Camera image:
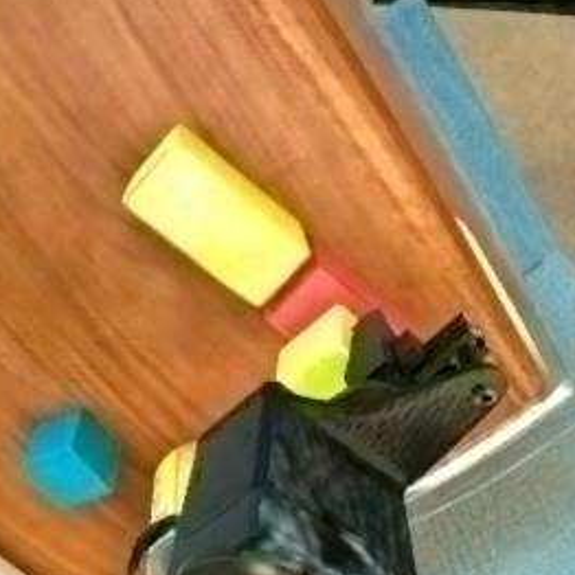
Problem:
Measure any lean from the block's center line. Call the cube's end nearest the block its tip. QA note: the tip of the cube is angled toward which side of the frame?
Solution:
Right

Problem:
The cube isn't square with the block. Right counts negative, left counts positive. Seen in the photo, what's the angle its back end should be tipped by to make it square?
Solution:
-9°

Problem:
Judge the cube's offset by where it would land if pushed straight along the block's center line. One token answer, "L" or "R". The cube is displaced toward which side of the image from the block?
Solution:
L

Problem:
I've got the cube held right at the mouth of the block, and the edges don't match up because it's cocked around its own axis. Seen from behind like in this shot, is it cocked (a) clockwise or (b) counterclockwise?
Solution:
a

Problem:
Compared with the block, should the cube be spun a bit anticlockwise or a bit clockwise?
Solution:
anticlockwise

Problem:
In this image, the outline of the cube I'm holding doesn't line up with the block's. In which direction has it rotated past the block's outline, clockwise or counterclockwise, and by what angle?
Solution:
Clockwise, 3°.

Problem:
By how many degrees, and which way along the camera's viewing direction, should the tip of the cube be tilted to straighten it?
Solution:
5° toward the camera

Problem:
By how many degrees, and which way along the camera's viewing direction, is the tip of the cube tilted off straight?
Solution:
5° away from the camera

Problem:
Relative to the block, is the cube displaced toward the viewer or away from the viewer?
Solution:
Toward the viewer

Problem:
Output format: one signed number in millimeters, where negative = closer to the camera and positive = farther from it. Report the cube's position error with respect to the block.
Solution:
-2

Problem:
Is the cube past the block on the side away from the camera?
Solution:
No
